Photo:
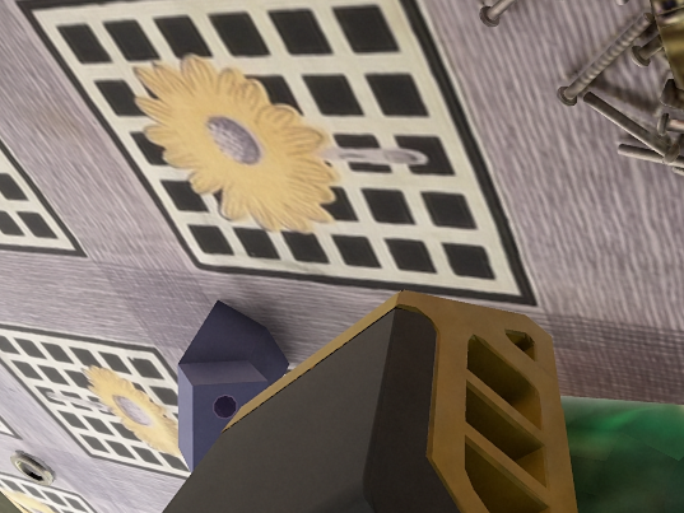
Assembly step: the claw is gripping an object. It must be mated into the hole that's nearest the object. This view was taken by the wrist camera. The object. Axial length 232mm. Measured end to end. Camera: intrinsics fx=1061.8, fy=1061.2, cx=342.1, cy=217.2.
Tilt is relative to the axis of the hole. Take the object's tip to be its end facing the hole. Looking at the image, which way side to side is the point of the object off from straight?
Left
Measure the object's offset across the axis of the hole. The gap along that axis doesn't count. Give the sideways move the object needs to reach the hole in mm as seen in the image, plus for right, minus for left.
-2.7 mm
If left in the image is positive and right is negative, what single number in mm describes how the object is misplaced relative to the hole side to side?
-2.7 mm
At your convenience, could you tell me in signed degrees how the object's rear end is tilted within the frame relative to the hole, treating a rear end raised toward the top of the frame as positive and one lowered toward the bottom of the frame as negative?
+11°
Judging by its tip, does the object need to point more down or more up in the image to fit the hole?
up
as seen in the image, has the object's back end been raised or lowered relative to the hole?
it's been raised.
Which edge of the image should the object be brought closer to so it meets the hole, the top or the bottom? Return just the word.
bottom
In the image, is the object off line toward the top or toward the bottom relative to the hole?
Toward the top
